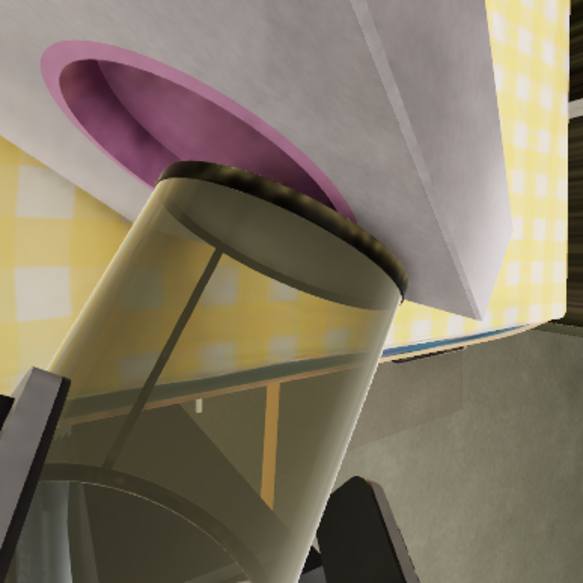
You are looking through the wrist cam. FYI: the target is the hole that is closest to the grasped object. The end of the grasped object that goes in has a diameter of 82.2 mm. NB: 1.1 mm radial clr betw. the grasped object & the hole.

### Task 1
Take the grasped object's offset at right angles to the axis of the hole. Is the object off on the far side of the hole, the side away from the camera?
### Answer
Yes
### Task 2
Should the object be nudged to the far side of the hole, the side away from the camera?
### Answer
No
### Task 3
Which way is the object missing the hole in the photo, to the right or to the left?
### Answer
It's missing it to the right.
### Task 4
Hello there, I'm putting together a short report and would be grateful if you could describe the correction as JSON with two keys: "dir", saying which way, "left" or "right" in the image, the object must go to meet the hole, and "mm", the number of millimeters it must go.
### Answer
{"dir": "left", "mm": 28.3}
